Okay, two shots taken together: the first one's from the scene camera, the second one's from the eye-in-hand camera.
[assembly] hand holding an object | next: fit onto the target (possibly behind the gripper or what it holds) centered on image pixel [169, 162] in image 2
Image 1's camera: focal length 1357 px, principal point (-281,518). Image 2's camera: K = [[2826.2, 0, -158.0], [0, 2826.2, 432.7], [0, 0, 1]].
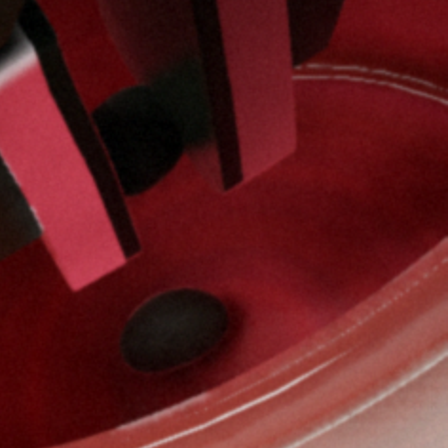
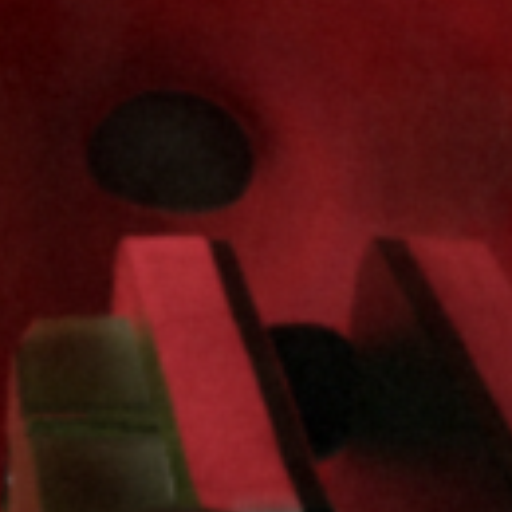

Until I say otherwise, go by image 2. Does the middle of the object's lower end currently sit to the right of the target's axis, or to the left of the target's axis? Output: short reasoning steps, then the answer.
Leading end at (282,378), target at (169,162)
Gap along the axis ≈ 34.1 mm
Pushed straight on, it lands at (238,206)
Its miss has a component of 57.5 px right
Scale that way ≈ 14.11 px/mm
Offset = 57.5 / 14.11 = 4.1 mm
Final answer: right
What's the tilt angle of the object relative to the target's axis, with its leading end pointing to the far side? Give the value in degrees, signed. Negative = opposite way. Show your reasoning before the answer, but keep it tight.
If it were straight, the object would be seen about 22° from end-on
It's seen about 27° from end-on
Its rear end leans 27 - 22 = 5° to the far side, so its leading end points to the near side
Final answer: -5
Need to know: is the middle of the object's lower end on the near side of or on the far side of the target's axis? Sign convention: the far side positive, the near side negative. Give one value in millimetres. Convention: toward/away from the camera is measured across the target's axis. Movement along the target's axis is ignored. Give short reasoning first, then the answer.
Image 2: leading end at (282,378), target at (169,162)
Image 1: leading end at (133,152), target at (161,317)
Let g be the gap along the axis, d the offset away from image 2's camera, and s the offset to the right in image 2
s ≈ 4.1 mm
In image 2 it looks 14.2 mm out along the axis: 0.3 g + 0.95 d - 0.03 s = 14.2
In image 1 it looks 14.2 mm out along the axis: 0.49 g - 0.83 d + 0.27 s = 14.2
Solving: g = 34.0 mm, d = 4.3 mm
Final answer: 4.3
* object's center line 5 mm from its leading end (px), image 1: (120,125)
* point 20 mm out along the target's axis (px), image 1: (111,234)
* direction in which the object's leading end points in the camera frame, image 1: [0.47, 0.24, 0.85]
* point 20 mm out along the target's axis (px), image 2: (186,252)
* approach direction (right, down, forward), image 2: [0.05, -0.38, 0.92]
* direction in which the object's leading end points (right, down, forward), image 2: [0.04, -0.46, 0.89]
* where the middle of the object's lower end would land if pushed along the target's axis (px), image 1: (216,311)
